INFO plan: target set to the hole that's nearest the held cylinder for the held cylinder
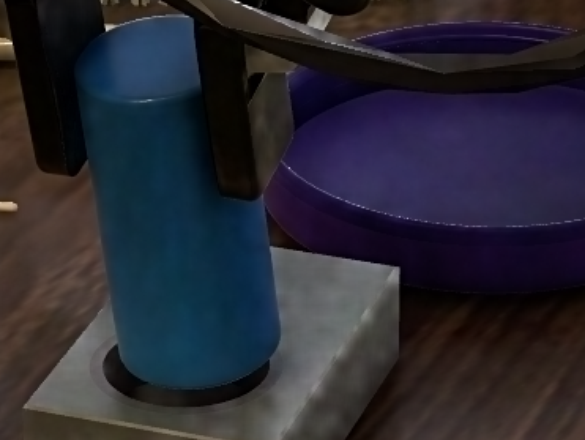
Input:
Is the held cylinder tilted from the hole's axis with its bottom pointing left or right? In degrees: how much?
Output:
6° right

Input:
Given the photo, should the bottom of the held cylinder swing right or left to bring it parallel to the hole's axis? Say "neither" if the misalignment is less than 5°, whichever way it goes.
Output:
Left

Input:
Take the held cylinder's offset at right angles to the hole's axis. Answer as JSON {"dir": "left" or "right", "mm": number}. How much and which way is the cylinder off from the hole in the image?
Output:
{"dir": "right", "mm": 2.6}

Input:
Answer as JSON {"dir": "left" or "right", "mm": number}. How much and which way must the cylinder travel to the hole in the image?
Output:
{"dir": "left", "mm": 2.6}

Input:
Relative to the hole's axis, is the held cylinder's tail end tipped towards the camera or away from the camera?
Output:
Towards

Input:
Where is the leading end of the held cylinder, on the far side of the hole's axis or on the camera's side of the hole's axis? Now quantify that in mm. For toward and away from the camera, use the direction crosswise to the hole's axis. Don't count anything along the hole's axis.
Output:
0.5 mm to the far side

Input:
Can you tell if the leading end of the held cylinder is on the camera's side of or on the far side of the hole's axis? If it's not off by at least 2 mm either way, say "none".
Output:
none
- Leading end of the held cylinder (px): (200, 344)
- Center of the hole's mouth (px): (186, 365)
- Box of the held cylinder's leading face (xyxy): [119, 298, 281, 392]
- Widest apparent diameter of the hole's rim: 167 px
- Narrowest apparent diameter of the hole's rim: 83 px
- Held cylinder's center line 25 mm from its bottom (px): (183, 227)
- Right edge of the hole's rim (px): (269, 363)
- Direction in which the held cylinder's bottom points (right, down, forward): [0.11, 0.83, 0.54]
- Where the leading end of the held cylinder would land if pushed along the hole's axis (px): (201, 363)
